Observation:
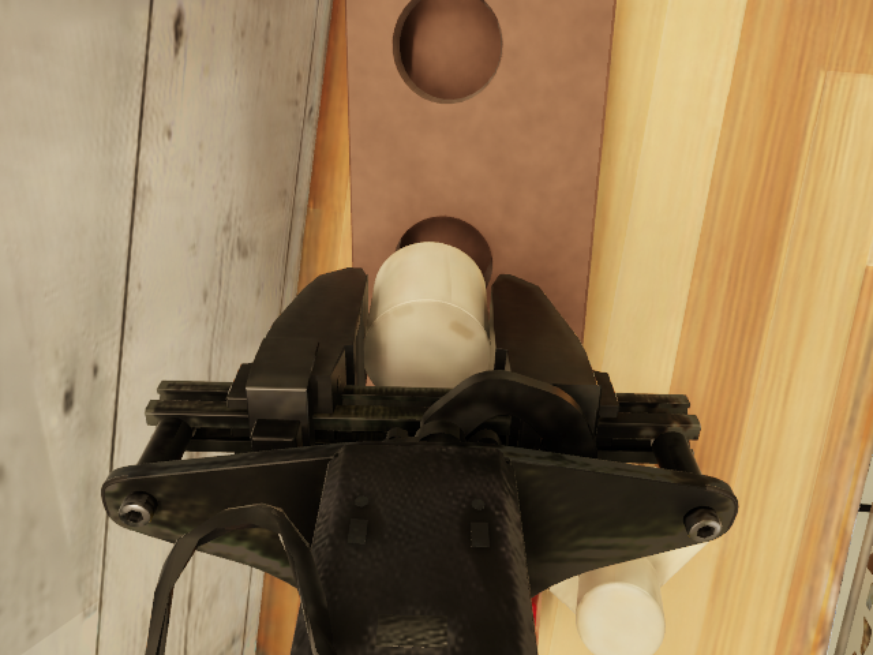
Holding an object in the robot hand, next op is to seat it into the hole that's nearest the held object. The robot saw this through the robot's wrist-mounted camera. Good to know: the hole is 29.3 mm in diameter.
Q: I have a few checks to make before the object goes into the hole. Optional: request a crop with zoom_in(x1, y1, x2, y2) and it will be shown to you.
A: zoom_in(310, 140, 540, 370)
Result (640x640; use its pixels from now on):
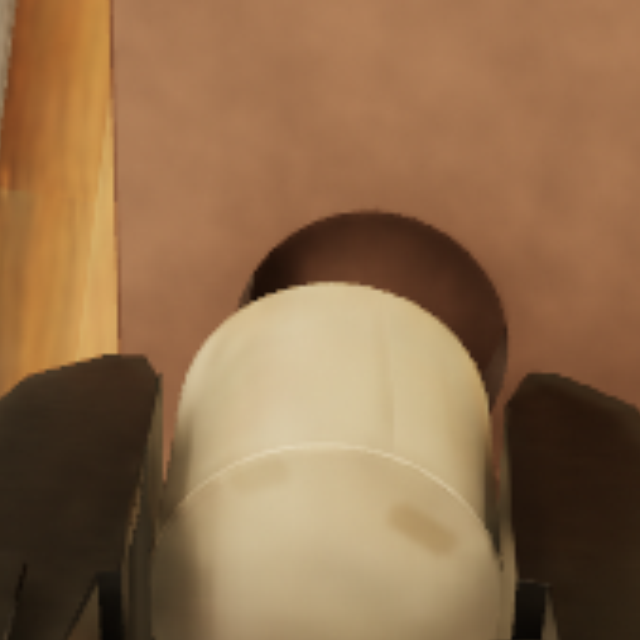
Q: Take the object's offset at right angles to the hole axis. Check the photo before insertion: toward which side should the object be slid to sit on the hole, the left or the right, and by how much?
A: The right, 2 mm
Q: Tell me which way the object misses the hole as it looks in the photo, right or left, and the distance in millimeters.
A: Left, 2 millimeters
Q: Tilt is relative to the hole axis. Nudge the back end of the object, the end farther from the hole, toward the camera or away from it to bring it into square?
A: Toward the camera
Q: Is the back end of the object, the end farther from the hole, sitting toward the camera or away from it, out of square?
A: Away from it
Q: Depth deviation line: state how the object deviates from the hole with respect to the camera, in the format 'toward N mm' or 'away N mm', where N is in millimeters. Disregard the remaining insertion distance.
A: toward 2 mm
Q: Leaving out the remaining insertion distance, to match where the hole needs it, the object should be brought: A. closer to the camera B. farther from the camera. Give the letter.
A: B
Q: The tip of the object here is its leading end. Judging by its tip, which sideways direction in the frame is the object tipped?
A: Left
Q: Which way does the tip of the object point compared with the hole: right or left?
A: Left
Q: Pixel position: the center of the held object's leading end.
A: (334, 424)
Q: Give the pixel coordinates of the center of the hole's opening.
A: (370, 348)
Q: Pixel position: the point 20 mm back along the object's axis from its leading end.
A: (328, 537)
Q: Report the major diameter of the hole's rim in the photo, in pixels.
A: 276
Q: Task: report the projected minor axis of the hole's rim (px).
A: 265
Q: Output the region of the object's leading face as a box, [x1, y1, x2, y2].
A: [180, 281, 489, 556]
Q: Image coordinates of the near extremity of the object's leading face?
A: (363, 283)
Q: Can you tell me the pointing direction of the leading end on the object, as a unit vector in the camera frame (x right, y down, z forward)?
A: [0.01, -0.51, 0.86]
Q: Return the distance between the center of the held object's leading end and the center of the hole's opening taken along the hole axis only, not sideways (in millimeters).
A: 31
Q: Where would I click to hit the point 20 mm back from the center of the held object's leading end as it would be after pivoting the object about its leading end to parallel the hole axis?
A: (317, 502)
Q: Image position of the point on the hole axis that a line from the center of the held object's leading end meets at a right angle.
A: (352, 444)
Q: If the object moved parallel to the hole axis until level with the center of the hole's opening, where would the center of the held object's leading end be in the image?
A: (354, 330)
